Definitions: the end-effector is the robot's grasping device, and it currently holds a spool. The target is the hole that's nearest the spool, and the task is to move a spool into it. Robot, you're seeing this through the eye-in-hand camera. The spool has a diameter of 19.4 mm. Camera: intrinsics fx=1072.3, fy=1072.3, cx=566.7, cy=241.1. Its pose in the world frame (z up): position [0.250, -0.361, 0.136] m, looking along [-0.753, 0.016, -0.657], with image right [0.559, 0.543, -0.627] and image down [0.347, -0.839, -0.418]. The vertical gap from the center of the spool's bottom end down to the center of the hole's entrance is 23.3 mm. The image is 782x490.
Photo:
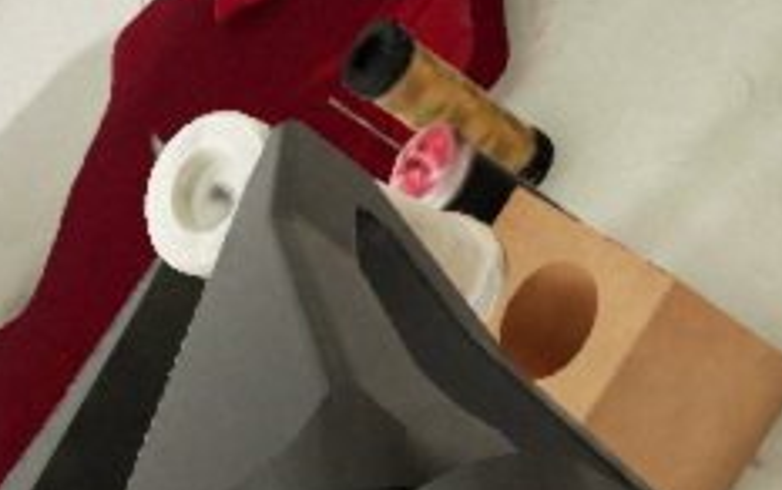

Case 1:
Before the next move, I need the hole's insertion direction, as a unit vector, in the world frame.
[0.00, 0.00, -1.00]

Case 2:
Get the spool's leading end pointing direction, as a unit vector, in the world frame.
[-0.36, 0.07, -0.93]

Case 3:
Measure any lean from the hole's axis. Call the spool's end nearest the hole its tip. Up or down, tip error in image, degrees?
Up 5.6°

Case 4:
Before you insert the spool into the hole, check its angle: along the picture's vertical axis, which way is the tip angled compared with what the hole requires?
Up

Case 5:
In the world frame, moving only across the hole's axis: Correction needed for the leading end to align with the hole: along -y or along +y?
+y

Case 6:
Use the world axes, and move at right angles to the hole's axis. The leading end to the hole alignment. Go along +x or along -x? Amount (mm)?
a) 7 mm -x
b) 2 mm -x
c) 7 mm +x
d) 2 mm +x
b

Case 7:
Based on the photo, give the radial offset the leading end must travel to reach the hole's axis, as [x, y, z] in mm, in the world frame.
[-2.1, 1.3, 0.0]

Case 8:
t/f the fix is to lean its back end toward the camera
false

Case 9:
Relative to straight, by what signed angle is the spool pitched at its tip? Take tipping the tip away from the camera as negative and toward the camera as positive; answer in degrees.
-20.9°
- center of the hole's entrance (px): (547, 318)
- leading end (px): (457, 277)
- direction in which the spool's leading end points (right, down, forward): [0.42, 0.21, 0.88]
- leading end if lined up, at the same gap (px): (455, 265)
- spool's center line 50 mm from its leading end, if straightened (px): (193, 126)
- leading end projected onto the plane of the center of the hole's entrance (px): (549, 329)
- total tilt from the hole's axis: 21.6°
